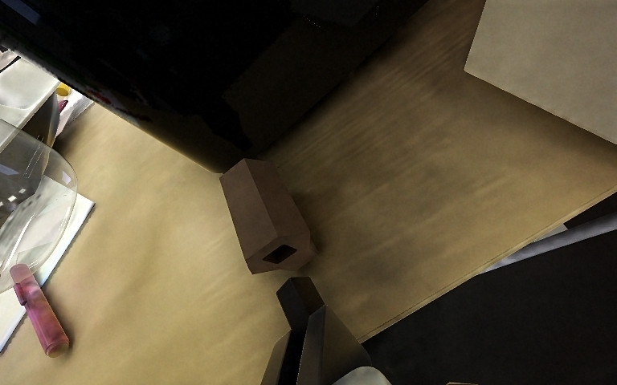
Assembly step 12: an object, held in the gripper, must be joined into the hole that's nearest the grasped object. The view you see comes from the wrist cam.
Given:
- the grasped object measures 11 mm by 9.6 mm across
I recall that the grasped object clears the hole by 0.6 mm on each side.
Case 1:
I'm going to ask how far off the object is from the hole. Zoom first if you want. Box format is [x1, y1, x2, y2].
[220, 220, 350, 350]
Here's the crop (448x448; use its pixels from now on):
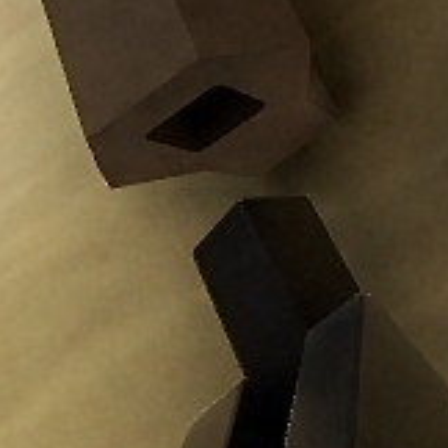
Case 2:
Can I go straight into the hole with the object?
Not yet. Tilt the object's rear end 3° to the left and 4° further from the camera, pivoting on its leading end. Turn it 17° clockwise, as seen from its rear end. Then guide it straight in.
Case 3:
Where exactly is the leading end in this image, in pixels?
(249, 219)
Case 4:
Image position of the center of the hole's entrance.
(208, 120)
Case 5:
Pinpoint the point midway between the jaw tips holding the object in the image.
(344, 434)
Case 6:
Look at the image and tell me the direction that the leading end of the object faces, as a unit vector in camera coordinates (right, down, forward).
[-0.48, -0.64, 0.60]
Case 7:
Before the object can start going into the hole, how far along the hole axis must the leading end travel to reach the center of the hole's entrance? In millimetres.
12 mm
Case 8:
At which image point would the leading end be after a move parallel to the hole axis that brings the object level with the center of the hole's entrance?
(208, 120)
